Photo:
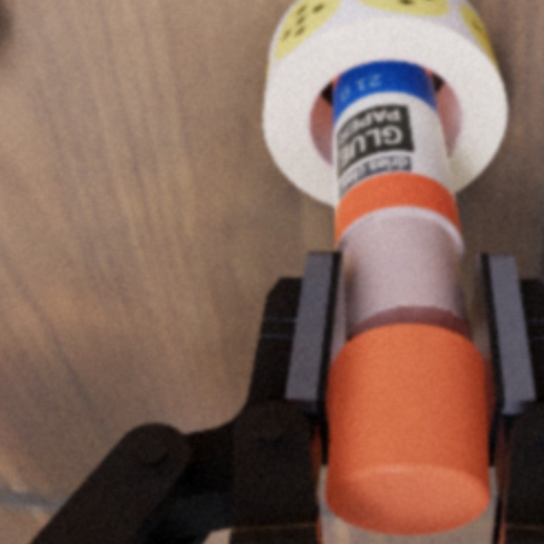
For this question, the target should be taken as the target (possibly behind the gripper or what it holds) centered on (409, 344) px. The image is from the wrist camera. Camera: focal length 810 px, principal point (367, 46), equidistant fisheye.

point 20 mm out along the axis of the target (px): (418, 432)
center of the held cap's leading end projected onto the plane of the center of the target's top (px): (406, 339)
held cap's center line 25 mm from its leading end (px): (408, 487)
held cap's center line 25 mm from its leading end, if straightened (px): (420, 487)
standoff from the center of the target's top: 7 mm

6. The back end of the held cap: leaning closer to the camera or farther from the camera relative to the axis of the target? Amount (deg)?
0 degrees
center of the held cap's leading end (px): (409, 368)
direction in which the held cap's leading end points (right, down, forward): [0.04, -0.53, 0.85]

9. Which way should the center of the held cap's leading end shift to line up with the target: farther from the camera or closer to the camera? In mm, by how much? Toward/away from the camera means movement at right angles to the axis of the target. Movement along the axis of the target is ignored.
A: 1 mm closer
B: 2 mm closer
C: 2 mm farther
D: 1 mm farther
C
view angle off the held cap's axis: 55 degrees

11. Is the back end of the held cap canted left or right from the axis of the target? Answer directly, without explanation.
left

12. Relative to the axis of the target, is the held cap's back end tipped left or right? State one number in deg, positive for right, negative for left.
-5
